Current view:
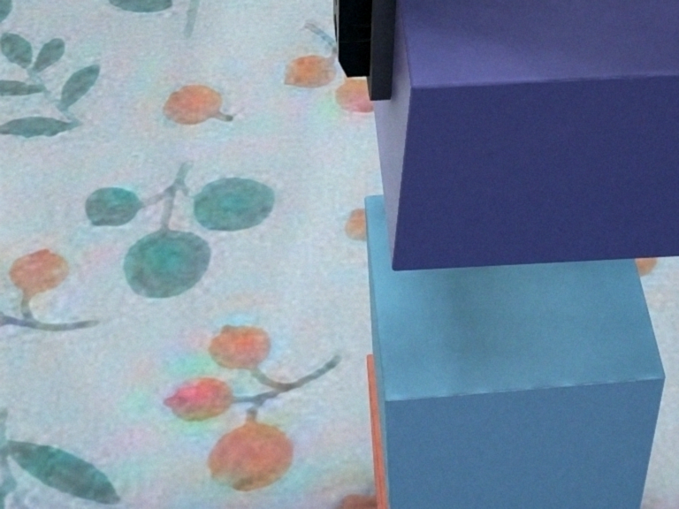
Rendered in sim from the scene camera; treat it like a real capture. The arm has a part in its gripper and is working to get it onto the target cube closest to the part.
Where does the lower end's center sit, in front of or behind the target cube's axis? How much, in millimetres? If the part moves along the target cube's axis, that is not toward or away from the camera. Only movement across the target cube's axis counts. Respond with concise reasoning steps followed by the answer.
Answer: Lower end at [521, 141], target cube at [505, 280]
Gap along the axis ≈ 40.8 mm
Pushed straight on, it lands at [516, 250]
Its miss has a component of 30.1 px away from the viewer
Scale that way ≈ 2.86 px/mm
Offset = 30.1 / 2.86 = 10.5 mm
Final answer: 10.5 mm behind

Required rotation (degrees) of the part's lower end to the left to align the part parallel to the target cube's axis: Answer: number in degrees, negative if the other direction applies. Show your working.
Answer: Lower end at [521, 141]
30 mm back along its center line: [538, 64]
If it were straight, that would be at [526, 48]
The difference has a component of 12.6 px to the right
At about 4.37 px/mm, that's 12.6 / 4.37 = 2.9 mm
Its top leans asin(2.9 / 30) = 6° that way, so its lower end points to the left
Final answer: -6

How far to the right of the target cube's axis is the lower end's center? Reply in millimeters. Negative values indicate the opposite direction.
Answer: 2.3

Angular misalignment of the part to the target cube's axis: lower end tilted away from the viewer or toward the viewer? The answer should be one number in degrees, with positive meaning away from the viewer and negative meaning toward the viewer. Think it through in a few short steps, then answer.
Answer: Lower end at [521, 141]
30 mm back along its center line: [538, 64]
If it were straight, that would be at [526, 48]
The difference has a component of 14.1 px toward the viewer
At about 2.88 px/mm, that's 14.1 / 2.88 = 4.9 mm
Its top leans asin(4.9 / 30) = 9° that way, so its lower end points away from the viewer
Final answer: 9

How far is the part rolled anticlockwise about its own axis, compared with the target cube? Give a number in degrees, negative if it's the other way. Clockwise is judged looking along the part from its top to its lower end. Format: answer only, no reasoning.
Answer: 1

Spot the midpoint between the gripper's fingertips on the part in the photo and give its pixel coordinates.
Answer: [542, 64]

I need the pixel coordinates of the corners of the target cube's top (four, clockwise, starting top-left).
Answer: [361, 194], [614, 172], [668, 377], [383, 401]

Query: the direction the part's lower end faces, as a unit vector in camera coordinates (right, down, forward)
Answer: [-0.03, 0.52, 0.85]

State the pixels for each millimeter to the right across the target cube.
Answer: 3.8

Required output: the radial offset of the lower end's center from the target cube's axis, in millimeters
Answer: 10.8
